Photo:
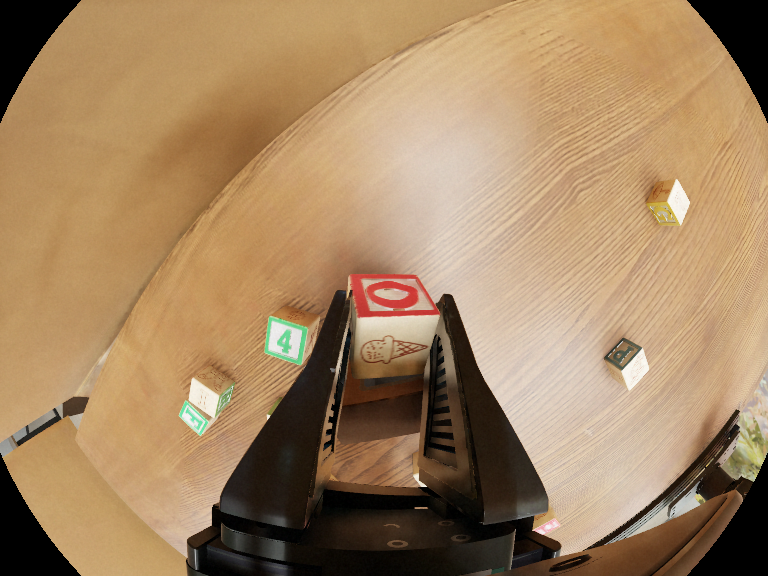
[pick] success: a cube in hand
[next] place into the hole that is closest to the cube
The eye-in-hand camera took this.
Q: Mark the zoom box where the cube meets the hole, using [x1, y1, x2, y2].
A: [280, 230, 500, 450]
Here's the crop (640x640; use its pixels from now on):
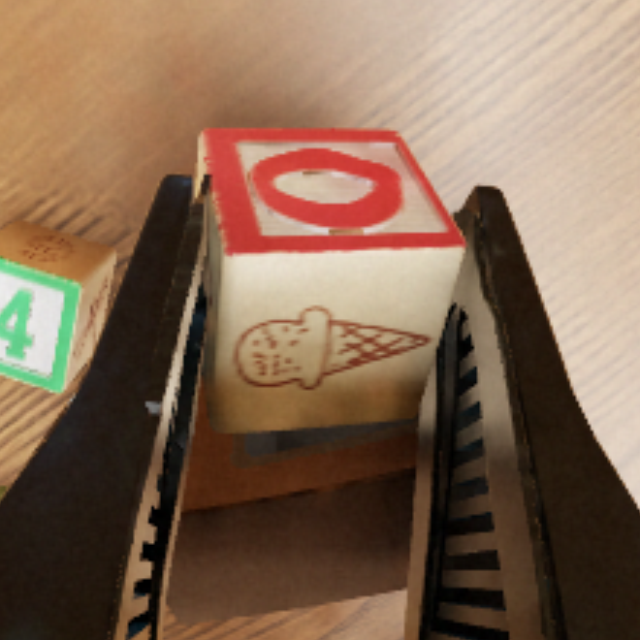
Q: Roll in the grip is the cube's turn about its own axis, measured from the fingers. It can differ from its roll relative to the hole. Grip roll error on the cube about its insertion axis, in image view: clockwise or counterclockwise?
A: counterclockwise
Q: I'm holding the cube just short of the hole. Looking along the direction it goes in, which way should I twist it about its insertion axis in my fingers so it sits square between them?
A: Clockwise
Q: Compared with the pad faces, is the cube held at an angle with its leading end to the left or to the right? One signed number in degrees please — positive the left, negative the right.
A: 0
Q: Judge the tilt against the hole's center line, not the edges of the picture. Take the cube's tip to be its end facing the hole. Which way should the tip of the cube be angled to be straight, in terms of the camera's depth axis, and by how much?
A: Toward the camera, 10°
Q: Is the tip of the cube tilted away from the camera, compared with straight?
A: Yes
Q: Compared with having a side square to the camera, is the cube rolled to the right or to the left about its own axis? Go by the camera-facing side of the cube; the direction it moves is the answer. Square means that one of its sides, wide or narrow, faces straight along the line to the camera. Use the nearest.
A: Right
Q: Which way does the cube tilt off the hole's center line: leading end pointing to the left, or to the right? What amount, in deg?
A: 20 deg left
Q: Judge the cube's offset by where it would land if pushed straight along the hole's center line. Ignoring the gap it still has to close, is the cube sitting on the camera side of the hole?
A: Yes
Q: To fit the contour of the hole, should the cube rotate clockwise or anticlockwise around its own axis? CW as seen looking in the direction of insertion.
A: Clockwise
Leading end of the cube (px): (297, 355)
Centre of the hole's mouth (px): (346, 367)
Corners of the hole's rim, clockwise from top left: (251, 331), (431, 289), (464, 410), (244, 458)
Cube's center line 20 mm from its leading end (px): (314, 246)
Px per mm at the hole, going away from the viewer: 3.5
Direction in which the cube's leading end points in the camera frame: [-0.12, 0.86, 0.50]
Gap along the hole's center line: 15.5 mm
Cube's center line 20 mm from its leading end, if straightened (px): (259, 241)
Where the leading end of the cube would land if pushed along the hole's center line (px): (323, 429)
